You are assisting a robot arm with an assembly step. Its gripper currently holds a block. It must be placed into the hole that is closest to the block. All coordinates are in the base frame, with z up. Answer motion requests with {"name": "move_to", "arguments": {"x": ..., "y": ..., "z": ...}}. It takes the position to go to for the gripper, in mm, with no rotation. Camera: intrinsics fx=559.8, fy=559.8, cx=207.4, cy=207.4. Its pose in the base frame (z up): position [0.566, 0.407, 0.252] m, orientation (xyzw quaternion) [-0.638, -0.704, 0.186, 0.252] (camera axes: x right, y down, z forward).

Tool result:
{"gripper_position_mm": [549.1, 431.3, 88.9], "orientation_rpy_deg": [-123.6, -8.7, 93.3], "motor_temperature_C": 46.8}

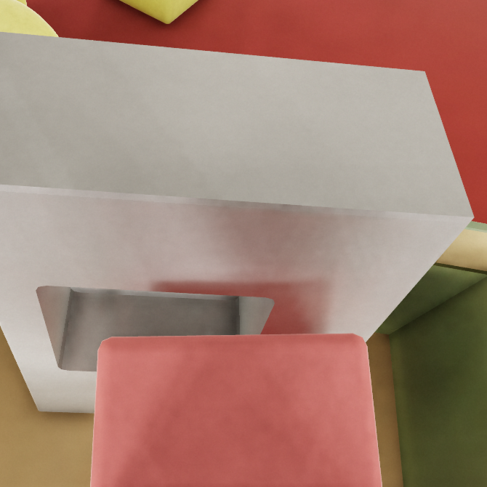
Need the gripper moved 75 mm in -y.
{"name": "move_to", "arguments": {"x": 549.1, "y": 356.3, "z": 88.9}}
